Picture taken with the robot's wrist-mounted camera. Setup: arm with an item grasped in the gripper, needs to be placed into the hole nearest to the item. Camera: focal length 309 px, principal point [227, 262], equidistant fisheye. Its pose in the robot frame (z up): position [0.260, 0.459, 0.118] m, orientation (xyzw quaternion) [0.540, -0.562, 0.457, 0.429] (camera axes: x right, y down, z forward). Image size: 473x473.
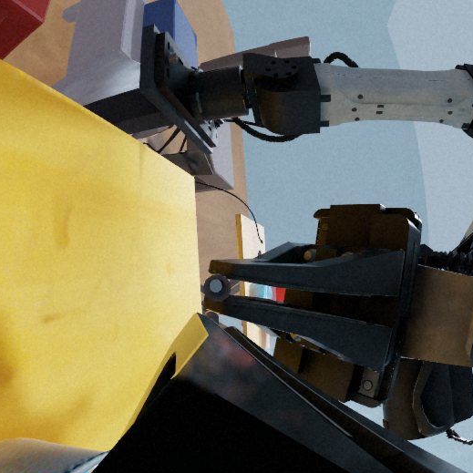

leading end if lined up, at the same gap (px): [217, 288]
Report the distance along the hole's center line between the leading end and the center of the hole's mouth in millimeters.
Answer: Hard to tell when looking along the axis: roughly 0 to 11 mm. A side view would help.
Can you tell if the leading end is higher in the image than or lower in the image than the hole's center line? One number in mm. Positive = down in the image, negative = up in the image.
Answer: +8.9
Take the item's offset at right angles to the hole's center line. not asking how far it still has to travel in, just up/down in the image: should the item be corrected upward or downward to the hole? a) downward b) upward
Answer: b
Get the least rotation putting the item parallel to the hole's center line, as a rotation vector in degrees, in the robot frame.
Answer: [4, 5, -18]
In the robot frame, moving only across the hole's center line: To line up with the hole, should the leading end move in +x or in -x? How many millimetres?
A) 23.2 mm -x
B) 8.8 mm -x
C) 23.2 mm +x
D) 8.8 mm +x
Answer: D
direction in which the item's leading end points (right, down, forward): [0.01, -0.31, 0.95]
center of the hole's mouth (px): [217, 288]
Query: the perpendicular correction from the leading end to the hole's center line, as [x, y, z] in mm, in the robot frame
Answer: [8.8, -0.6, 2.1]
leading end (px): [211, 318]
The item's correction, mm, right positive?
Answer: 1.8 mm
